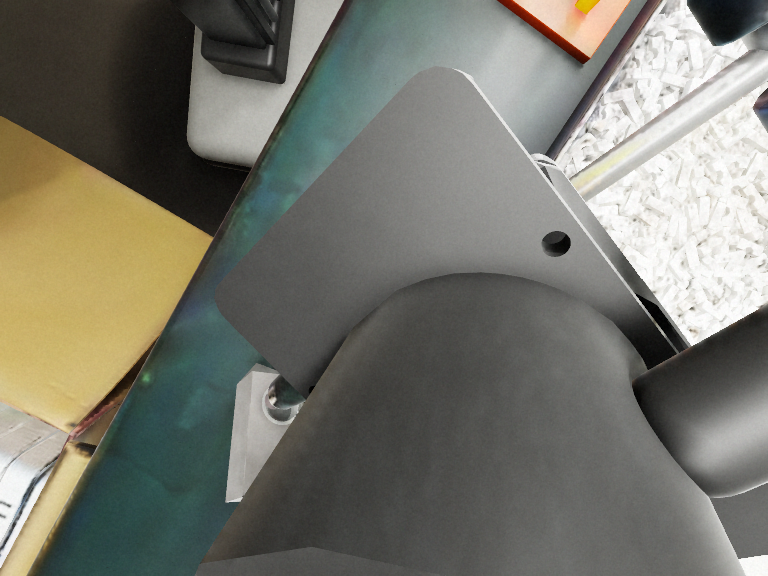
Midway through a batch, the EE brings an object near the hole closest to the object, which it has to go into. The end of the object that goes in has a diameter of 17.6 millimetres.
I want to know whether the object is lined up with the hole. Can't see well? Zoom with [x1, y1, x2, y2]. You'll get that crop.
[210, 380, 320, 490]
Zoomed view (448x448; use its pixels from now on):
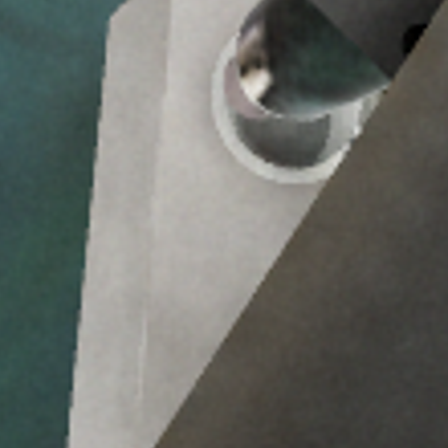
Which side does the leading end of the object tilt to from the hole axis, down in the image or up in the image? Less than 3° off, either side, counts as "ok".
down
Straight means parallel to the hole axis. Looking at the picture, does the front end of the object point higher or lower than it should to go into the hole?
lower
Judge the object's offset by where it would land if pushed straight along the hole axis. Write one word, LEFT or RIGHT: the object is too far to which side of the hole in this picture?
LEFT
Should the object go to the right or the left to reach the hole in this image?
The right
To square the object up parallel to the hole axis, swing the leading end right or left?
right
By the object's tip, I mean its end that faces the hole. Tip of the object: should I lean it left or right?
Right.
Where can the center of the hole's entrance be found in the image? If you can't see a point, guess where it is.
(294, 95)
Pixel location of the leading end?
(250, 87)
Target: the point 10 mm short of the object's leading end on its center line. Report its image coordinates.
(291, 59)
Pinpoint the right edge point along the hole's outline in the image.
(360, 108)
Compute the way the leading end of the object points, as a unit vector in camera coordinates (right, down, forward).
[-0.71, 0.53, 0.47]
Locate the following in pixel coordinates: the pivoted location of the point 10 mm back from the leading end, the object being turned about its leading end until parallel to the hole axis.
(278, 68)
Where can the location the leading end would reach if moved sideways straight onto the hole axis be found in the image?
(303, 90)
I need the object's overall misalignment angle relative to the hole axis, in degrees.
14°
